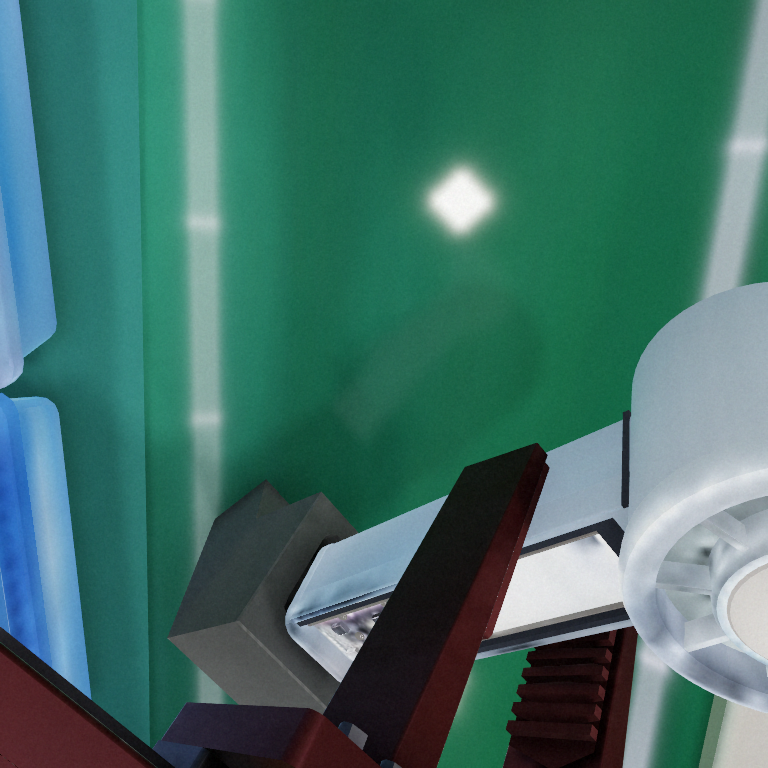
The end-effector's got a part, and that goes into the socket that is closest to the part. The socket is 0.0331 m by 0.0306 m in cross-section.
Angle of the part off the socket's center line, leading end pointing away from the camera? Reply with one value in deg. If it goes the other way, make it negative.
-1
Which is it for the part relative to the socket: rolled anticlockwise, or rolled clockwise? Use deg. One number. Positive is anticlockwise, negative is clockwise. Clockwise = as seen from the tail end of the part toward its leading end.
1
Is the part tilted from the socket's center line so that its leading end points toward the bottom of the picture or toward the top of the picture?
down
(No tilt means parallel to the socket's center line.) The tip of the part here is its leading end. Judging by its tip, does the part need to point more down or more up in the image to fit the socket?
up
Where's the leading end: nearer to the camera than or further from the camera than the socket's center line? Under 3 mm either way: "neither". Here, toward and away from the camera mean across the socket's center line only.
nearer
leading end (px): (336, 612)
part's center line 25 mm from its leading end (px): (395, 592)
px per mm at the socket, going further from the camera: 2.4
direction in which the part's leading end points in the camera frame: [-0.70, 0.43, 0.57]
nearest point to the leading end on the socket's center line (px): (347, 597)
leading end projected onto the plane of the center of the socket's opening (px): (327, 614)
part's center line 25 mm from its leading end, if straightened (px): (395, 599)
